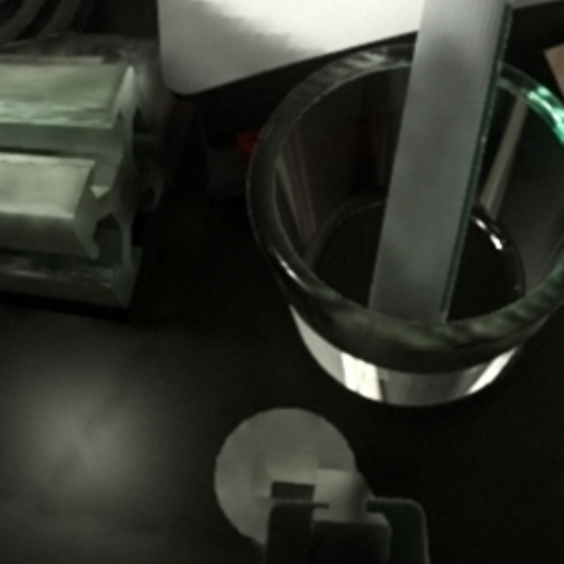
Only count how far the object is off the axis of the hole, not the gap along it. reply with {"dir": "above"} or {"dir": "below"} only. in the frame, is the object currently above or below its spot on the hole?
{"dir": "below"}

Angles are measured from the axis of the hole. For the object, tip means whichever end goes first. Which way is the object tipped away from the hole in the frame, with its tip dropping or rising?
rising

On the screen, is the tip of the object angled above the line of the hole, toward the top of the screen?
Yes

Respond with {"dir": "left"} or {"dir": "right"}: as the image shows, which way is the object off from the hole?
{"dir": "right"}

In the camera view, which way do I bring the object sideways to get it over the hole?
To the left

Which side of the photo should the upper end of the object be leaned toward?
The left.

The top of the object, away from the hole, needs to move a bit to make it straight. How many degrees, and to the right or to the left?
2° to the left
